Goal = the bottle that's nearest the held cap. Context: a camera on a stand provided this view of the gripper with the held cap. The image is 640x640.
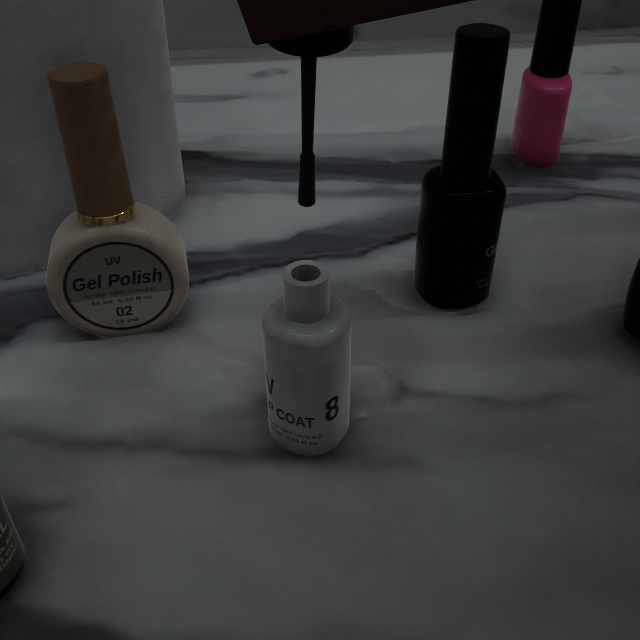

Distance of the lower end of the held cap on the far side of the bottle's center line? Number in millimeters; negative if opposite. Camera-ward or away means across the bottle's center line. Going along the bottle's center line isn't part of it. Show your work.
Lower end at (306, 201), bottle at (305, 272)
Gap along the axis ≈ 18.0 mm
Pushed straight in, it lands at (308, 268)
Its miss has a component of 4.7 px to the far side
Scale that way ≈ 2.37 px/mm
Offset = 4.7 / 2.37 = 2.0 mm
=> 2.0
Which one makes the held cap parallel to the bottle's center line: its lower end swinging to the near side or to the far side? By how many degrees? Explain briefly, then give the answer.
If it were straight, the held cap would be seen about 61° from end-on
It's seen about 54° from end-on
Its upper end leans 61 - 54 = 7° to the near side, so its lower end points to the far side
=> near side, 7°
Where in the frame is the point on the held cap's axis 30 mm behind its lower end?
(308, 75)
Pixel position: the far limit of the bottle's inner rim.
(305, 264)
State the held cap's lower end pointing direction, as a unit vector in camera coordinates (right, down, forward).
[-0.02, 0.71, 0.71]
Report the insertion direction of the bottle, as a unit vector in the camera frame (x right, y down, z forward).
[0.01, 0.79, 0.62]
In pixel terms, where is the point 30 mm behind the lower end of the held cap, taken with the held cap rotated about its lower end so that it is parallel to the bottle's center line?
(303, 68)
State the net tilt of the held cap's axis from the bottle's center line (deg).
7°
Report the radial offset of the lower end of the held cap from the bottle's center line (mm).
2.1 mm
